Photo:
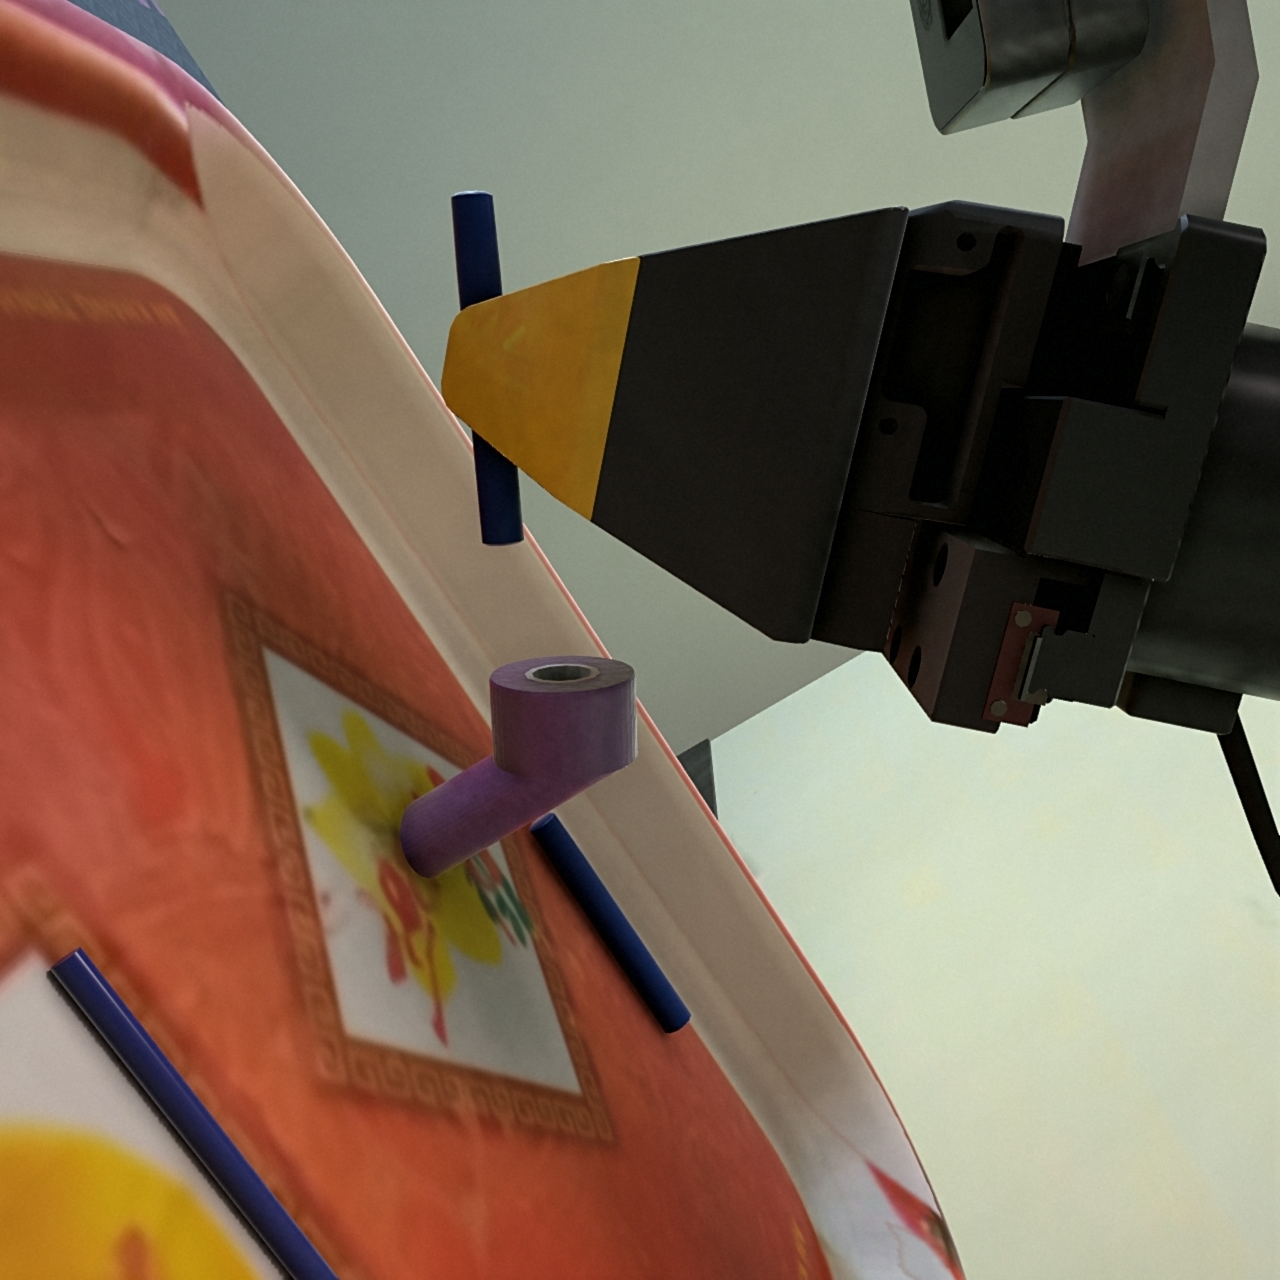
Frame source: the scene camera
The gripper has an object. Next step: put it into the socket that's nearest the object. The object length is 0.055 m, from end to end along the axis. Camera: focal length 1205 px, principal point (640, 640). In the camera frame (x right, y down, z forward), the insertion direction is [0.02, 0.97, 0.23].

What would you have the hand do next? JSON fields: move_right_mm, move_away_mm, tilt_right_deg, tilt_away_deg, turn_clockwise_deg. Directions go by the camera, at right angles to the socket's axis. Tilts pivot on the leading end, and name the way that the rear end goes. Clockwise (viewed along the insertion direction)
{"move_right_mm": 8.8, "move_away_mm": -5.9, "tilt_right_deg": 3, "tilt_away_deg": -2, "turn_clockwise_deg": 0}
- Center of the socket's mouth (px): (562, 673)
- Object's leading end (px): (503, 544)
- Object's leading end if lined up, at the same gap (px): (557, 547)
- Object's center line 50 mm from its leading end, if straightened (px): (488, 225)
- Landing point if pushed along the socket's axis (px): (509, 666)
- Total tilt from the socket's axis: 3 degrees
